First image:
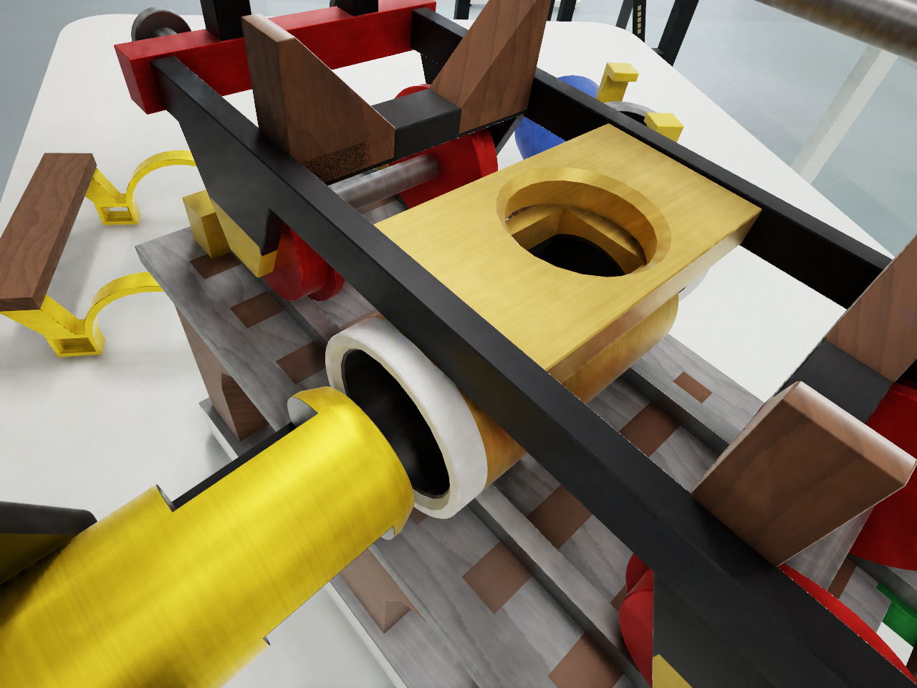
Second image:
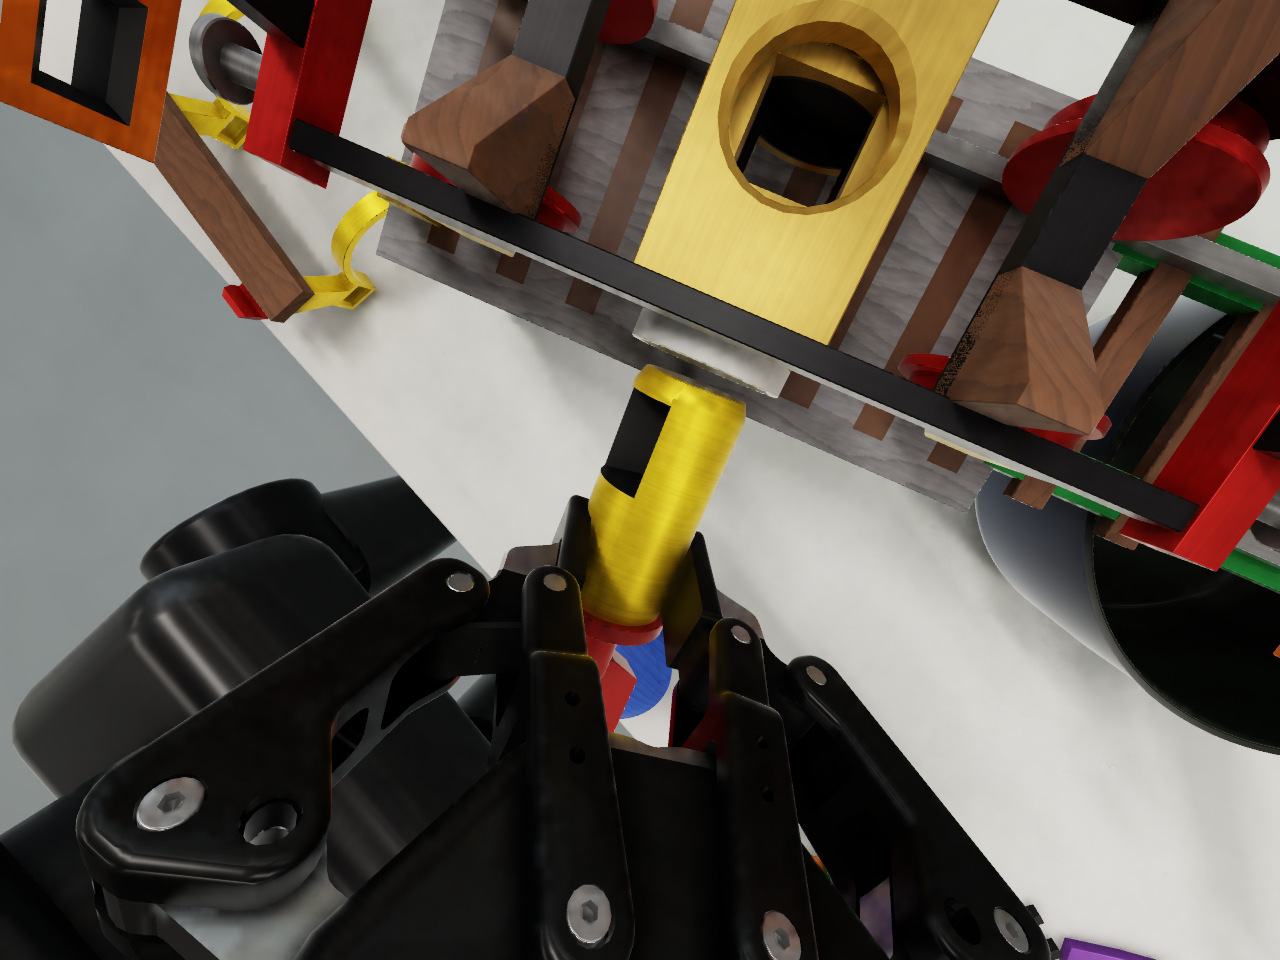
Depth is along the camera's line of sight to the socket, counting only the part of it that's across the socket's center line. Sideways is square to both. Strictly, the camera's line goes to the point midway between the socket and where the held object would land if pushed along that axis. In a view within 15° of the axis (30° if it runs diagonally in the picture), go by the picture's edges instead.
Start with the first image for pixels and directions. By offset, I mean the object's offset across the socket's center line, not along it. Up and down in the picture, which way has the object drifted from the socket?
Down
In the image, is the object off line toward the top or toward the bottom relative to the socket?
Toward the bottom
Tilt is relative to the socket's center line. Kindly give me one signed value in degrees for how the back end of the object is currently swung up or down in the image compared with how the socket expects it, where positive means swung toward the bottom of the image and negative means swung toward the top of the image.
+2°
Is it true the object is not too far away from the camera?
No
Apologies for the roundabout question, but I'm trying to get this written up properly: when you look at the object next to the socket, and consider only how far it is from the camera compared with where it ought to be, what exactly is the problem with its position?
It's too far from the camera
